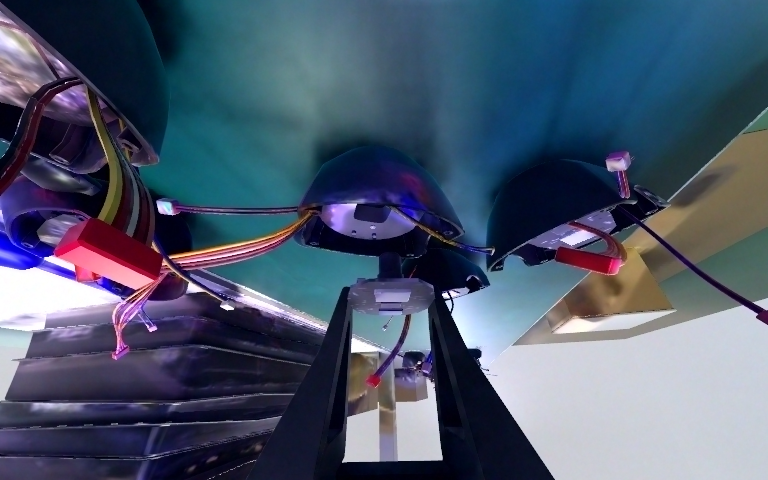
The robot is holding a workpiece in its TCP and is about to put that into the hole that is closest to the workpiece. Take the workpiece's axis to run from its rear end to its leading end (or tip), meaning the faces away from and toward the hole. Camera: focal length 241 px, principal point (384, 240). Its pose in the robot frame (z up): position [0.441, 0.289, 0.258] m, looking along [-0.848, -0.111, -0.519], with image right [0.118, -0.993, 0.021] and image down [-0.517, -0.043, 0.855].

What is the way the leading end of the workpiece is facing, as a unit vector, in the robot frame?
[0.06, -0.01, -1.00]
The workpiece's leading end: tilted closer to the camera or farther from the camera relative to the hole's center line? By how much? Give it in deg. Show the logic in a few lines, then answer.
If it were straight, the workpiece would be seen about 63° from end-on
It's seen about 66° from end-on
Its rear end leans 66 - 63 = 3° farther from the camera, so its leading end points closer to the camera
Answer: 3° closer
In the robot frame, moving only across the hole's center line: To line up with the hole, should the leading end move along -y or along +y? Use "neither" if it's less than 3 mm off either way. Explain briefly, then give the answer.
Move right ≈ -9.5 mm, along [0.11, -0.99, 0.00]
Move farther from the camera ≈ 0.3 mm, along [-0.99, -0.11, 0.00]
y: -9.5 × -0.99 + 0.3 × -0.11 = 9.4 mm
Answer: +y
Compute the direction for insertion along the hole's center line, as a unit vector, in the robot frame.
[0.00, 0.00, -1.00]
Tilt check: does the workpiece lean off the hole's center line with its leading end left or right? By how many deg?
1° right
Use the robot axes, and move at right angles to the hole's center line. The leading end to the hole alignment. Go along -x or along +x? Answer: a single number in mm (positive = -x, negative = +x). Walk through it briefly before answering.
Move right ≈ -9.5 mm, along [0.11, -0.99, 0.00]
Move farther from the camera ≈ 0.3 mm, along [-0.99, -0.11, 0.00]
x: -9.5 × 0.11 + 0.3 × -0.99 = -1.3 mm
Answer: +1.3
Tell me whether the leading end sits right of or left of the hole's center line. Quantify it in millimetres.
9.5 mm right
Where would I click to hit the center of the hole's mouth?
(372, 211)
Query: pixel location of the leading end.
(389, 255)
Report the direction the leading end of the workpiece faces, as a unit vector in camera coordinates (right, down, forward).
[-0.01, -0.88, 0.47]
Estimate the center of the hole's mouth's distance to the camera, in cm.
14.7 cm
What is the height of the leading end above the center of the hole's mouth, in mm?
30.1
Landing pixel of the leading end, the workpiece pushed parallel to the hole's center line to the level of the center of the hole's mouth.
(388, 211)
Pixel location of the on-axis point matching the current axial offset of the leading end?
(372, 256)
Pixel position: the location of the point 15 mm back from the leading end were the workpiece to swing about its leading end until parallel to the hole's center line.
(390, 281)
